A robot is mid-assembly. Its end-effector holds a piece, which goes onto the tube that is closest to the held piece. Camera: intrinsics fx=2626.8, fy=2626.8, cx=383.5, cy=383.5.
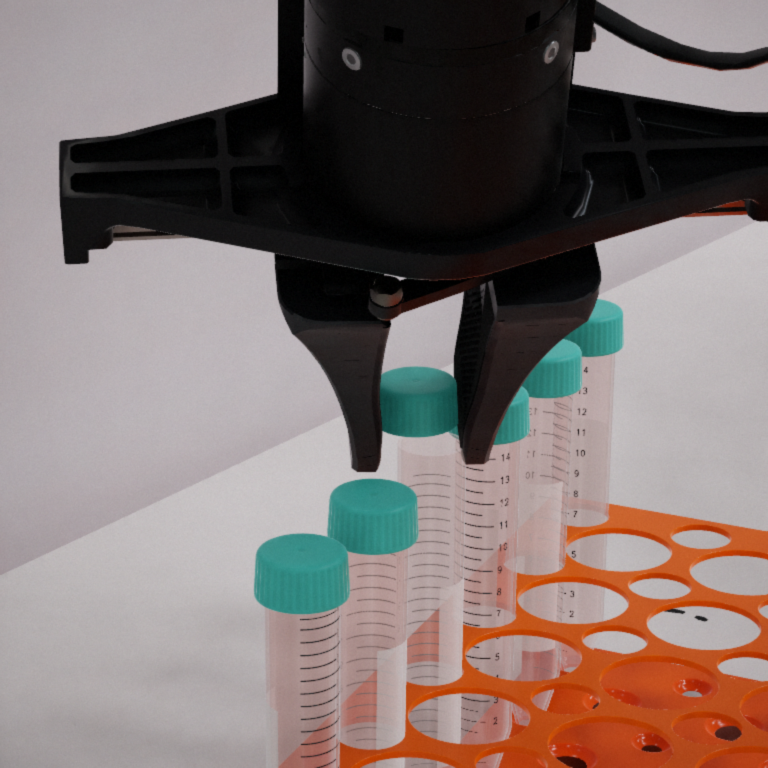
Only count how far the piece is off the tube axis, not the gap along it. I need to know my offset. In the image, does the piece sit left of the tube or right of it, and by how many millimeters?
Left of it, 4 mm

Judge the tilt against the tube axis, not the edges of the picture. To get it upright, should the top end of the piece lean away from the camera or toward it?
away

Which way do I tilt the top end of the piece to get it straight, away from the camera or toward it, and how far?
Away from the camera, 2 degrees

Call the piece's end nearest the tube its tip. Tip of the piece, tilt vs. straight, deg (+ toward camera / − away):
-2°

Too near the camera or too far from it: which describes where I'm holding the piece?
Too far from it.

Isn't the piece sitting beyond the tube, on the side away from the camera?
Yes
